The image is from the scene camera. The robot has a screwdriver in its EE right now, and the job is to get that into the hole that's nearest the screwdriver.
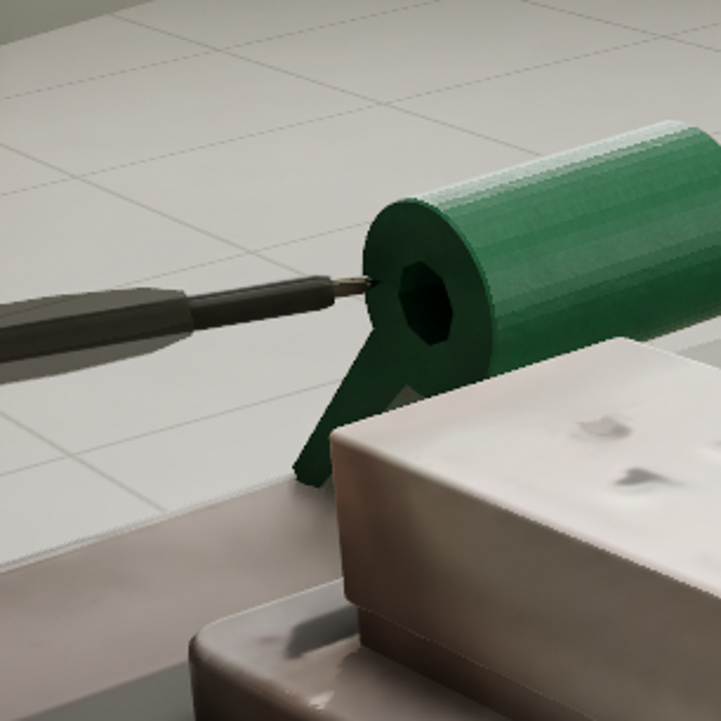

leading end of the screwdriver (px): [382, 281]
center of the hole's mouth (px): [425, 303]
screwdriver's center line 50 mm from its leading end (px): [54, 335]
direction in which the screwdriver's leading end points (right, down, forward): [0.97, -0.16, 0.17]
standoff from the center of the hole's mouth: 0.4 mm
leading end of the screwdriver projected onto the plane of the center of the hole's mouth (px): [384, 280]
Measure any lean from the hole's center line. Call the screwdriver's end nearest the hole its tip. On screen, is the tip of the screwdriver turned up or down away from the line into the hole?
down
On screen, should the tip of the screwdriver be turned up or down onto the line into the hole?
up
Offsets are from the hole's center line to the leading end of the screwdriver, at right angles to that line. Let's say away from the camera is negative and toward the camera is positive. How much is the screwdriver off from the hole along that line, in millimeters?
-8.5 mm
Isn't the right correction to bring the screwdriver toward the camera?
Yes
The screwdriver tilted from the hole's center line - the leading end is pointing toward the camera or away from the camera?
toward
